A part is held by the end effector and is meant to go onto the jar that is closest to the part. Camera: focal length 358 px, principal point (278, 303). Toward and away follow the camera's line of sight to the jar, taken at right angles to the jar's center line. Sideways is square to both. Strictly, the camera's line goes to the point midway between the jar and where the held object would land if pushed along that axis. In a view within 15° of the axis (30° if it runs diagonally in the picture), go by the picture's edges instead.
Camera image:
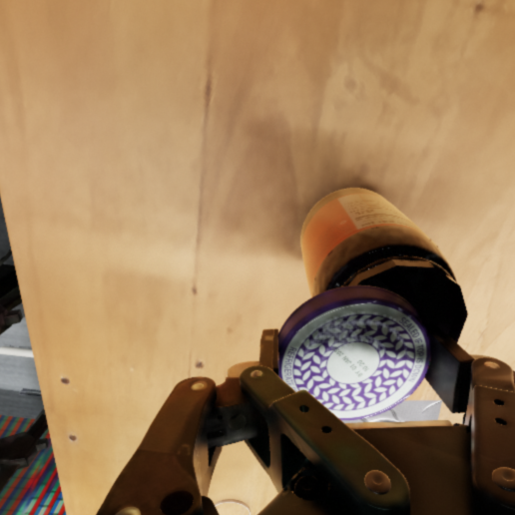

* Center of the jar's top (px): (399, 326)
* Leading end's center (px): (349, 351)
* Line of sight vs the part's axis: 39°
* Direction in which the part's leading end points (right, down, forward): [-0.03, -0.49, 0.87]
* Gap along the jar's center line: 7.0 mm
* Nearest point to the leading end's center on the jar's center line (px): (404, 334)
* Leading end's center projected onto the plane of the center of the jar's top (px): (346, 342)
